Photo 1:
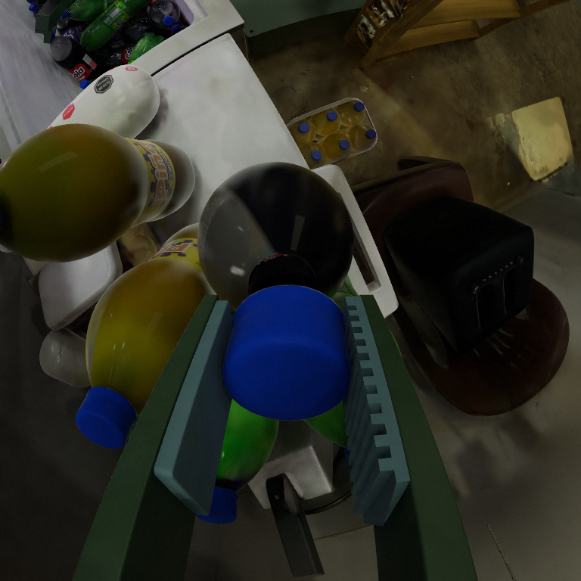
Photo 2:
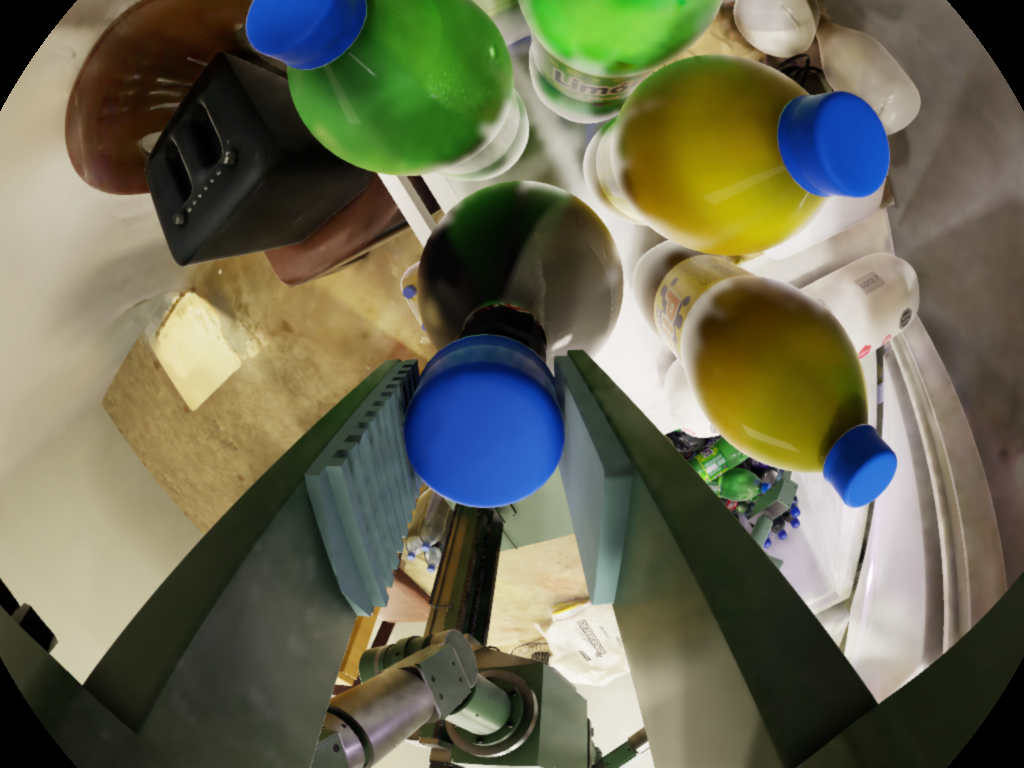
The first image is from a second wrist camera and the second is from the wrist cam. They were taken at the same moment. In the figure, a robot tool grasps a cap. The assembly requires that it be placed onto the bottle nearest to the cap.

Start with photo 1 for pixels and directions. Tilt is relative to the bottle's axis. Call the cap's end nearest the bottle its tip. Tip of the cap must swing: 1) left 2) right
1
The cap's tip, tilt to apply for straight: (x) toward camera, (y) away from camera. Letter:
y
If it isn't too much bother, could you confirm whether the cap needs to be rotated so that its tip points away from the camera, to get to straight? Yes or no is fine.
Yes
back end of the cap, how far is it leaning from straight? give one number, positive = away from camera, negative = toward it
+8°
